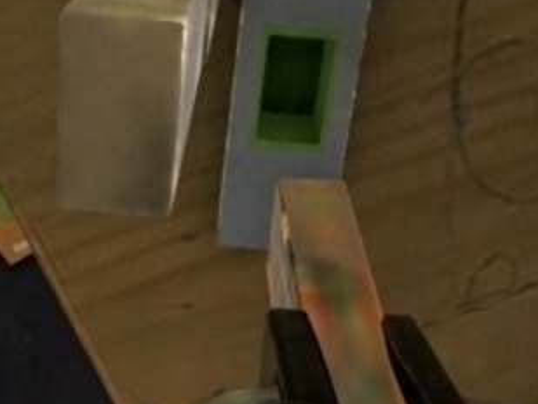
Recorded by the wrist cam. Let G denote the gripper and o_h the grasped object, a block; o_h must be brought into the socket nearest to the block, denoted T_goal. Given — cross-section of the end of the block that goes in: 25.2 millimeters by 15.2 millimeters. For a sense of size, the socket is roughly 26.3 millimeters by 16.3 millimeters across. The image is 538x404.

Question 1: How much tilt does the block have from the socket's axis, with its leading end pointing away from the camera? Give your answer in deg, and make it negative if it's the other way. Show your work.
Leading end at (304, 225)
50 mm back along its center line: (330, 370)
If it were straight, that would be at (318, 335)
The difference has a component of 38.5 px further from the camera
At about 4.67 px/mm, that's 38.5 / 4.67 = 8.2 mm
Its rear end leans asin(8.2 / 50) = 9° that way, so its leading end points nearer to the camera
Final answer: -9
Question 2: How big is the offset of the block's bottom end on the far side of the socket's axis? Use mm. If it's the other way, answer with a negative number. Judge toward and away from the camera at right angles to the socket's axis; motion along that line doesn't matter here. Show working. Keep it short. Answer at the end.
Leading end at (304, 225), socket at (294, 91)
Gap along the axis ≈ 31.8 mm
Pushed straight in, it lands at (297, 177)
Its miss has a component of 85.3 px further from the camera
Scale that way ≈ 3.81 px/mm
Offset = 85.3 / 3.81 = 22.4 mm
Final answer: 22.4
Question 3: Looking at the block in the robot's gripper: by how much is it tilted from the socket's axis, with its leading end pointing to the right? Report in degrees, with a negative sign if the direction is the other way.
-1
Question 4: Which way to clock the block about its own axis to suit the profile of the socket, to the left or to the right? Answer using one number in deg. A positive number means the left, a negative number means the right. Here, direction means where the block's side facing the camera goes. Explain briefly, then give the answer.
Across its leading end, its midline runs from (271, 224) to (336, 226)
Matched to the socket, that would run from (271, 223) to (336, 228)
So it's rolled about 2° to the left
Final answer: -2
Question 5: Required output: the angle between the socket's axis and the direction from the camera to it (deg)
15°
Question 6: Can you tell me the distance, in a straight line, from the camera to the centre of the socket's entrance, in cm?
23.6 cm
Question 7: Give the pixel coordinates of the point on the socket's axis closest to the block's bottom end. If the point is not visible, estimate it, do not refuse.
(301, 130)
